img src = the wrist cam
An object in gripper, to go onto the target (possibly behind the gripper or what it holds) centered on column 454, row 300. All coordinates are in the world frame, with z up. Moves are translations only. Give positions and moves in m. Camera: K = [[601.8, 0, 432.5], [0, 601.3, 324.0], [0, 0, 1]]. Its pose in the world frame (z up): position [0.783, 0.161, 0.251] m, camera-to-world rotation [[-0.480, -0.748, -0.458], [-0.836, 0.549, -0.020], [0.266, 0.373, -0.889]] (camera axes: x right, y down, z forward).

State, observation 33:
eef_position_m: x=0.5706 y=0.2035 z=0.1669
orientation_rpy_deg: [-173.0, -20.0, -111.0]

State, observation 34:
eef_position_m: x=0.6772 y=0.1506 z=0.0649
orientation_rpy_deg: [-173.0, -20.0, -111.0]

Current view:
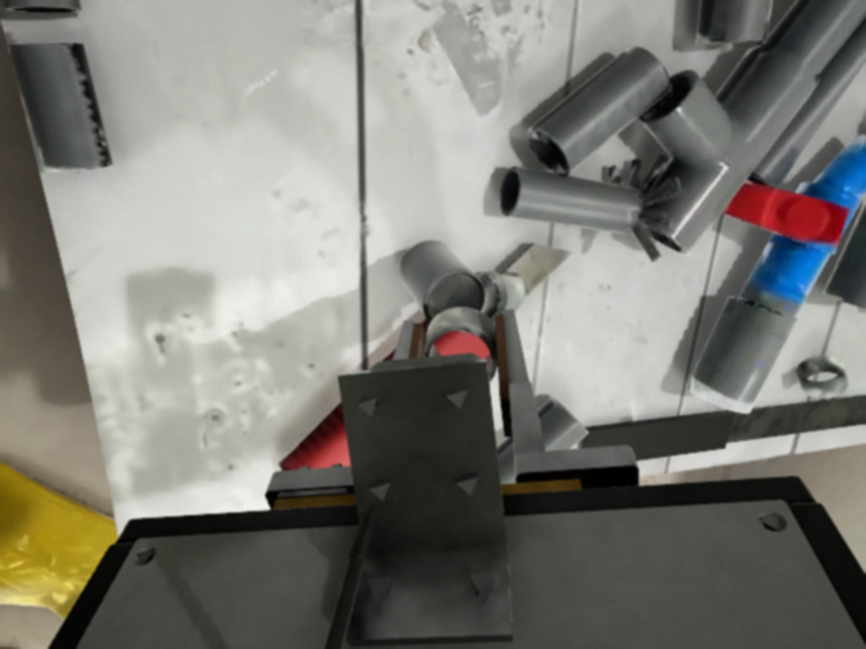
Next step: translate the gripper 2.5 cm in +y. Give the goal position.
x=0.6772 y=0.1756 z=0.0649
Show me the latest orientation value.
[-173.0, -20.0, -111.0]
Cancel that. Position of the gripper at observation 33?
x=0.5706 y=0.2035 z=0.1669
